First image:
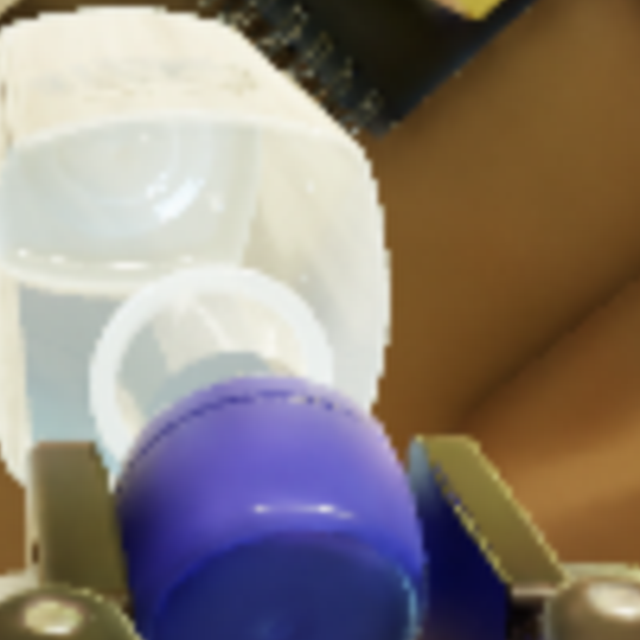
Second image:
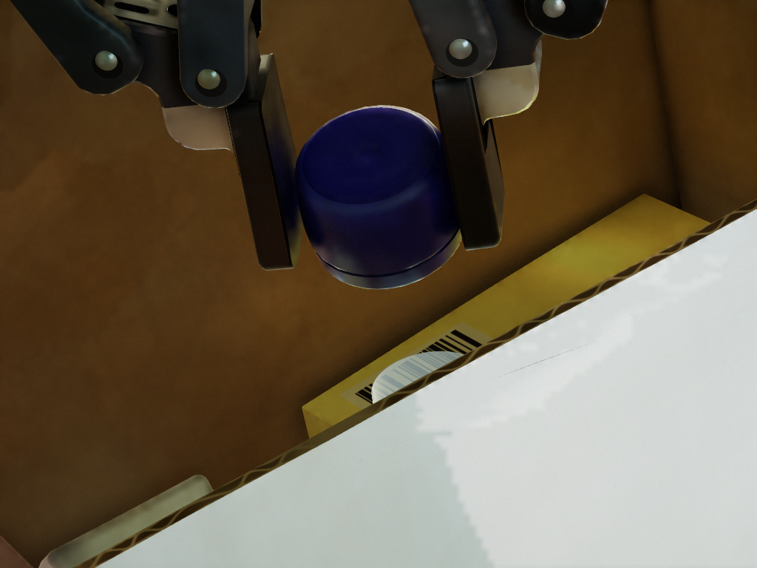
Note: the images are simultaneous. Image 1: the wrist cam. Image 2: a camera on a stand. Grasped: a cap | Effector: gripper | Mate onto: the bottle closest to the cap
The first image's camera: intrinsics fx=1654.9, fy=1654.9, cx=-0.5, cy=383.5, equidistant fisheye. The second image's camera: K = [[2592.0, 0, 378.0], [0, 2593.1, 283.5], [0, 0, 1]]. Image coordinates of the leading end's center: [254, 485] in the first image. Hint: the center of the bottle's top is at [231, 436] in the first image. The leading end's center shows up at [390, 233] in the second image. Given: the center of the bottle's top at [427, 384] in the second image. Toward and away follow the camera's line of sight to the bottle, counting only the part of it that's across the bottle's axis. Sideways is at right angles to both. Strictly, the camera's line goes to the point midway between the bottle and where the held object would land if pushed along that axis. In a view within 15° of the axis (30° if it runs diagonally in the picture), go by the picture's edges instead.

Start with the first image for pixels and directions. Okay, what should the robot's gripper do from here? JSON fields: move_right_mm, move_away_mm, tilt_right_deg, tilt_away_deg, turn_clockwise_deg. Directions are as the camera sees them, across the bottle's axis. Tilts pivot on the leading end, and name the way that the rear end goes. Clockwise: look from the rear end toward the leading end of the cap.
{"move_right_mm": -0.4, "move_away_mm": 7.7, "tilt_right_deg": 6, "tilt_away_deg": -14, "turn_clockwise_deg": 0}

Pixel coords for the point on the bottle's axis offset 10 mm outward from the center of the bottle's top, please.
[243, 468]

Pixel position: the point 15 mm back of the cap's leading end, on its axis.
[273, 580]

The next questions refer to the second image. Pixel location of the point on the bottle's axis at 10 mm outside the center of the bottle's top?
[419, 343]

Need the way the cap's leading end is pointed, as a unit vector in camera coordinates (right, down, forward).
[0.20, 0.65, 0.73]

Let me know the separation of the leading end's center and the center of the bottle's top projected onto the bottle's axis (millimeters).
31.5

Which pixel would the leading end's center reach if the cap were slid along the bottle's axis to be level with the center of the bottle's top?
[417, 364]

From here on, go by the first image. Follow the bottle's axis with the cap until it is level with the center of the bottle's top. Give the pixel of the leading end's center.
[213, 382]
